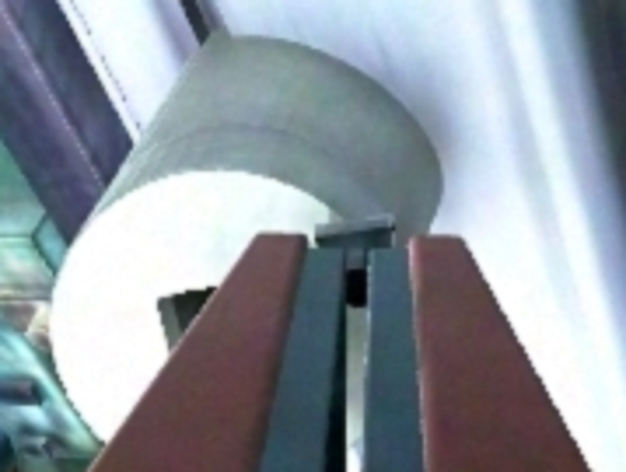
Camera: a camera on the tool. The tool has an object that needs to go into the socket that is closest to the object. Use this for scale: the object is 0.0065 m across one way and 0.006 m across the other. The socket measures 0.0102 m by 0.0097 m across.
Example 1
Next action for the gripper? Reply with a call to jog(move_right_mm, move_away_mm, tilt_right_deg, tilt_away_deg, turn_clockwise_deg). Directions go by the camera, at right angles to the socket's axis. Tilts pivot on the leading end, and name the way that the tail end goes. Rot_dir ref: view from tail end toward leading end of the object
jog(-9.8, 10.6, 0, 2, -1)
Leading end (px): (360, 249)
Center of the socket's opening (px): (225, 339)
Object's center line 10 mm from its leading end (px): (358, 285)
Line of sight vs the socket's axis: 23 degrees
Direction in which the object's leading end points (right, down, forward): [-0.01, -0.36, 0.93]
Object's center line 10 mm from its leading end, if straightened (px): (358, 290)
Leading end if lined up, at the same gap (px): (224, 344)
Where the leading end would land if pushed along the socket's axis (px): (360, 245)
